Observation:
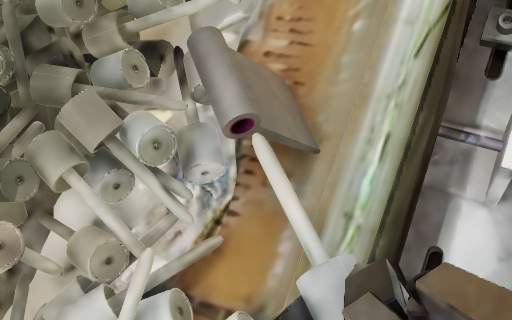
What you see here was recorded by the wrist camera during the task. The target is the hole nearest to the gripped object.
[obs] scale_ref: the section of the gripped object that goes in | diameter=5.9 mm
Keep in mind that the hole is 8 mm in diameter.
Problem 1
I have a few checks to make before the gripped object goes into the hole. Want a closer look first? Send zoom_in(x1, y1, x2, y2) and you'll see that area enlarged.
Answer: zoom_in(200, 90, 320, 210)
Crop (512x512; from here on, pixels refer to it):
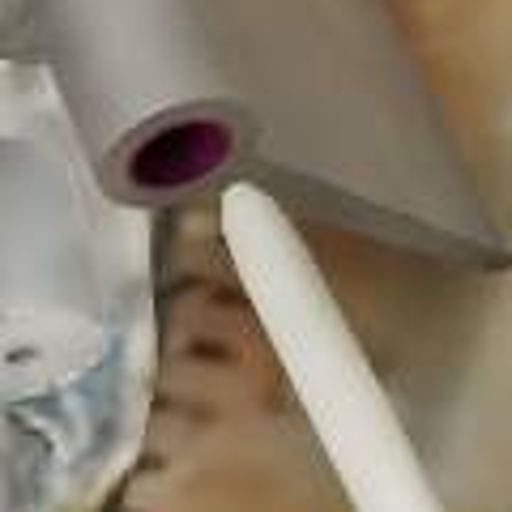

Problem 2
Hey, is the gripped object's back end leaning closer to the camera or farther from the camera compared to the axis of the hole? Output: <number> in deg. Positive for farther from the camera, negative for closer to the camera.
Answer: 3

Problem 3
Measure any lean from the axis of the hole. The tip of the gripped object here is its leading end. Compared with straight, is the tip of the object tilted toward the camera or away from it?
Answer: The tip is tilted 3° toward the camera.

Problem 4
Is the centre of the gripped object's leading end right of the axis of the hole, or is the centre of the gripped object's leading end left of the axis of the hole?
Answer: right

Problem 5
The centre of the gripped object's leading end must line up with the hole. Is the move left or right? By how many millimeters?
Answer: 3.1 mm left

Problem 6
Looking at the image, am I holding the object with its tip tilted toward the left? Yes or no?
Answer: Yes

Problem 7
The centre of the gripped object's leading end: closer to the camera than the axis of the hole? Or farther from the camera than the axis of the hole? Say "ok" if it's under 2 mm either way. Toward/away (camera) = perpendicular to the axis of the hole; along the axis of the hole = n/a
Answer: ok

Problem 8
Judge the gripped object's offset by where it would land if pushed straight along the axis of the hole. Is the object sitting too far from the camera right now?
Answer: Yes
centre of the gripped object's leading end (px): (234, 187)
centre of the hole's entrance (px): (179, 155)
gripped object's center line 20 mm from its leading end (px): (338, 387)
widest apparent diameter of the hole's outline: 98 px
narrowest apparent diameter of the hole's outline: 52 px
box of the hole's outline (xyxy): [133, 124, 224, 185]
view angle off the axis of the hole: 57°
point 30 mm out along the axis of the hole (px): (311, 461)
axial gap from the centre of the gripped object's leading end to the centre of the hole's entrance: 4.0 mm
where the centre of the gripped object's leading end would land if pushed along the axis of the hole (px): (217, 149)
